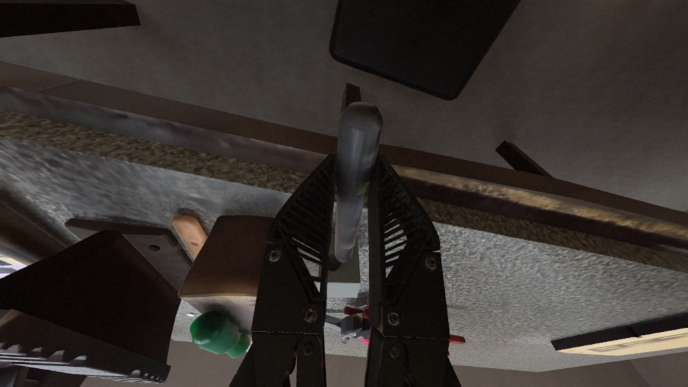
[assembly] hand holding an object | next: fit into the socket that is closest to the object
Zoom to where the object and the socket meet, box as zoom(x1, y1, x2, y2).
zoom(300, 180, 410, 290)
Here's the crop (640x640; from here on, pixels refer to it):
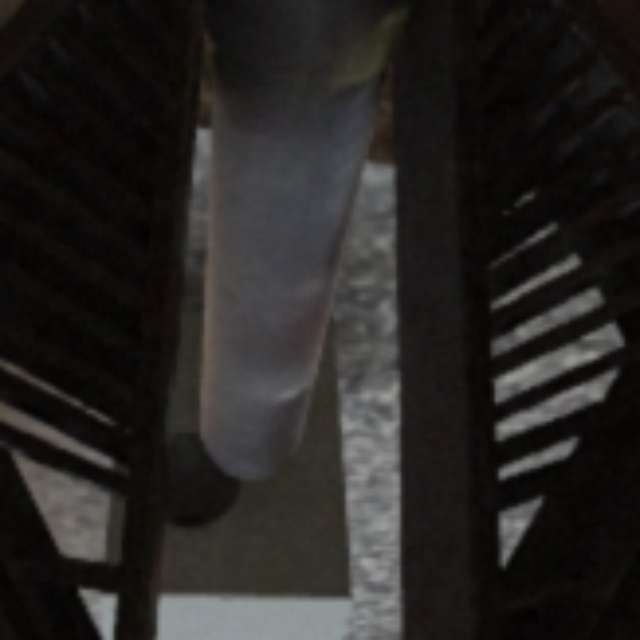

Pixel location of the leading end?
[249, 436]

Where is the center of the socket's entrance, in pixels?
[190, 478]

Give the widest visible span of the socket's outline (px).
104

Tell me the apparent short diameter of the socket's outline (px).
95

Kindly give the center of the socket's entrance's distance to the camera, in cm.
21.6 cm

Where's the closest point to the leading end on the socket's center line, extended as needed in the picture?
[192, 411]

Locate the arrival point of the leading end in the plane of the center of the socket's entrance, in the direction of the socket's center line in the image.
[243, 502]

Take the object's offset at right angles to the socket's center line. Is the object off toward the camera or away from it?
toward

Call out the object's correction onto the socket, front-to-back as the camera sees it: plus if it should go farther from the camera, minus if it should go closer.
+3.8 mm

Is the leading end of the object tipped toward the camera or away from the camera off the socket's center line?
away
